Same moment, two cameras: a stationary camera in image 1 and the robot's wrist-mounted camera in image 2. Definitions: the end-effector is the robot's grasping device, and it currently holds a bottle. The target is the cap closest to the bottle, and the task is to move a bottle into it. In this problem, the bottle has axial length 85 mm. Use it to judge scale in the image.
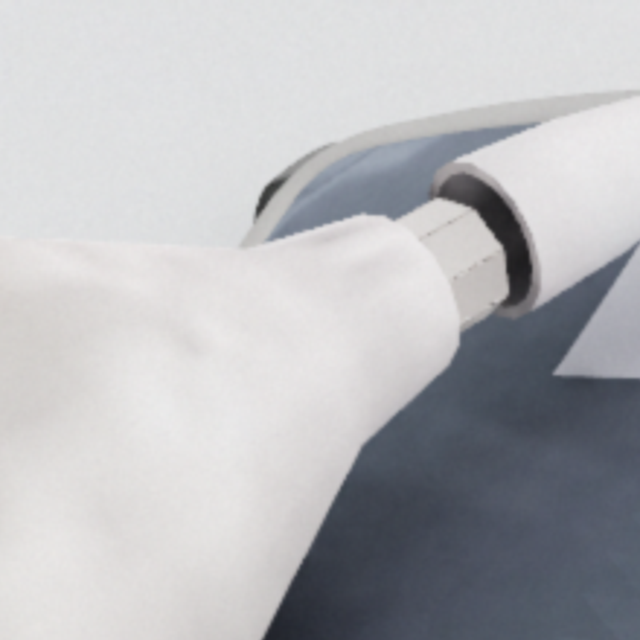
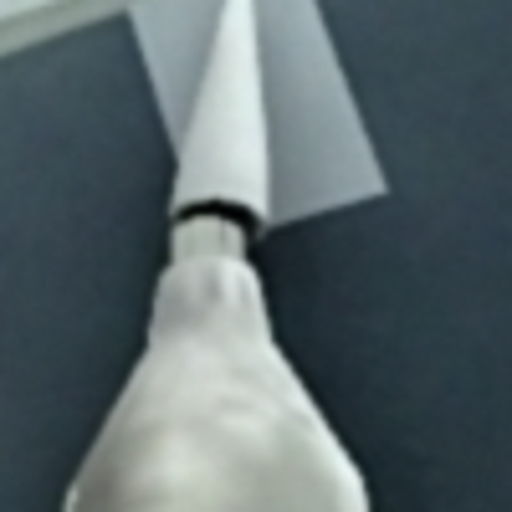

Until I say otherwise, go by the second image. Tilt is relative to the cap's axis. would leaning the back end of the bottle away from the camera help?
yes
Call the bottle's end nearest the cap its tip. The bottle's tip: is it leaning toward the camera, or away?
away
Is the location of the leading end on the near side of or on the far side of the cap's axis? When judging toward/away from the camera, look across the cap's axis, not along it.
Far side
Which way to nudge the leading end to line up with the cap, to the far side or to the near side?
Near side
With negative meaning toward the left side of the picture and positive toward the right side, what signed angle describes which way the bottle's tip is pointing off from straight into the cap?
-6°
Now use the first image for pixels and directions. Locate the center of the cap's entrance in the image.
(483, 241)
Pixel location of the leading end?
(462, 257)
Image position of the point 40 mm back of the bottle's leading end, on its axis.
(127, 449)
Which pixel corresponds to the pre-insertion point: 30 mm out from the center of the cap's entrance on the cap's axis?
(220, 376)
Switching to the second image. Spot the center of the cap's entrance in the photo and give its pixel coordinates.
(218, 224)
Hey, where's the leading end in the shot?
(207, 237)
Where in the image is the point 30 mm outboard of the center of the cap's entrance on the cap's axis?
(202, 390)
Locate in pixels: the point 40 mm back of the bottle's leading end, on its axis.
(214, 461)
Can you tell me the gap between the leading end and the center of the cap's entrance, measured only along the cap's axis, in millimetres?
1.5 mm
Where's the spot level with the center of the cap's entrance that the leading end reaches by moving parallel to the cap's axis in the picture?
(207, 229)
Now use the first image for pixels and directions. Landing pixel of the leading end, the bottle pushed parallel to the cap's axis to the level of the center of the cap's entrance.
(474, 251)
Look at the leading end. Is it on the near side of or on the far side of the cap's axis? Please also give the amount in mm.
Far side, 2.2 mm
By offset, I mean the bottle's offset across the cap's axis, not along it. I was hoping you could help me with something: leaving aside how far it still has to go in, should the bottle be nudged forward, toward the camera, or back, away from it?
forward
